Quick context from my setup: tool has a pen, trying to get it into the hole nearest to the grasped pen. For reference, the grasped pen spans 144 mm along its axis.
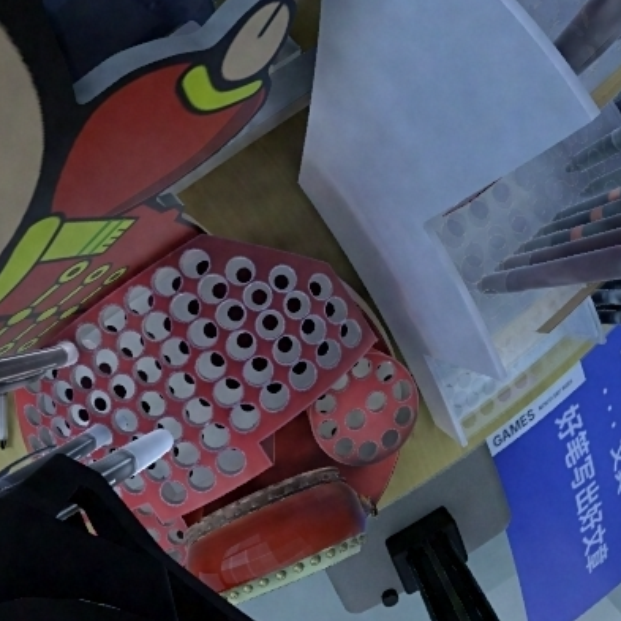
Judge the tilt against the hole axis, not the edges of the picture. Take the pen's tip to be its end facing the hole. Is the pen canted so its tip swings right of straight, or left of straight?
Right
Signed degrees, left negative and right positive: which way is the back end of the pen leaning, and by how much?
-5°
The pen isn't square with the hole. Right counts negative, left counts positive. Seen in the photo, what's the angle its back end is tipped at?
5°
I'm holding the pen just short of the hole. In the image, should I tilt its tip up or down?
Up
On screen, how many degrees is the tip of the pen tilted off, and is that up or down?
6°, down
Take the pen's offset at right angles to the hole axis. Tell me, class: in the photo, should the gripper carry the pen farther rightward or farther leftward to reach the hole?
It should carry it farther leftward.
